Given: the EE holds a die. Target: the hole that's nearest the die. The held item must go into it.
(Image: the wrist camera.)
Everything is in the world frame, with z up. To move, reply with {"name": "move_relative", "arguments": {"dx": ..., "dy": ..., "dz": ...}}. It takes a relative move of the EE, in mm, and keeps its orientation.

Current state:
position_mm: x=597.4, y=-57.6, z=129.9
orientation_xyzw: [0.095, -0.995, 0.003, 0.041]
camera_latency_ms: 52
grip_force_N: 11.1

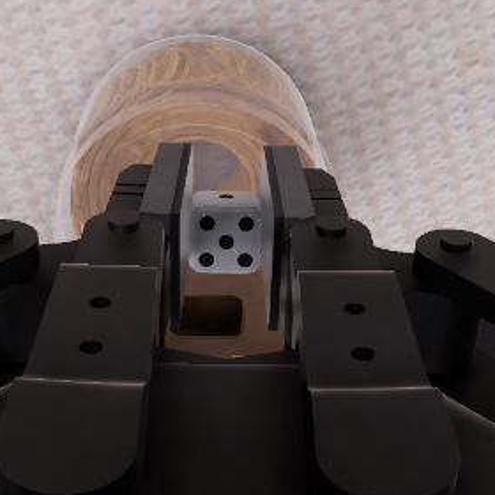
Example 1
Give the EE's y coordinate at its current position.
-57.6 mm
